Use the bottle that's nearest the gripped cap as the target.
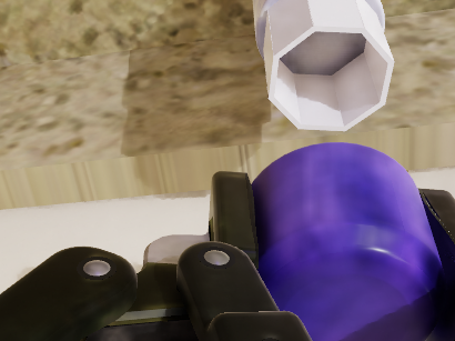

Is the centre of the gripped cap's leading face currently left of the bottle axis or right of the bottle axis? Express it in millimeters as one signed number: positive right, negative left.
-6.4
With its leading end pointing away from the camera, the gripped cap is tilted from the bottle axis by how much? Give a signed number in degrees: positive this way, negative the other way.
1
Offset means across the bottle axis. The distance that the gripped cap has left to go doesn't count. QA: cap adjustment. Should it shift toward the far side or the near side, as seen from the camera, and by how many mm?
Near side, 4.0 mm
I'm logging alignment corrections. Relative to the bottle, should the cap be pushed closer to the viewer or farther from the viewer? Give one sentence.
It should be pushed closer to the viewer.
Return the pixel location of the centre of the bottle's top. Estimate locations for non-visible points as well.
(331, 80)
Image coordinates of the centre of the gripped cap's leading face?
(328, 212)
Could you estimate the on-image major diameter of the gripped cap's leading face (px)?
179 px
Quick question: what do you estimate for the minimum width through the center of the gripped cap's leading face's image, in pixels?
137 px
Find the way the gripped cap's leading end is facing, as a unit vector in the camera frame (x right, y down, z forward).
[0.07, -0.57, 0.82]
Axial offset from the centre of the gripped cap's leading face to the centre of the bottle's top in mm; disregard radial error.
45.4 mm
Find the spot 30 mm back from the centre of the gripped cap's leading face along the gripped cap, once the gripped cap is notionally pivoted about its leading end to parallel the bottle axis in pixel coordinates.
(347, 318)
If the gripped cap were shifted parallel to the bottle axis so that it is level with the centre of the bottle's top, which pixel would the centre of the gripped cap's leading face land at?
(308, 99)
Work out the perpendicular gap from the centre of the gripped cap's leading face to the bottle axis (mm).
7.5 mm
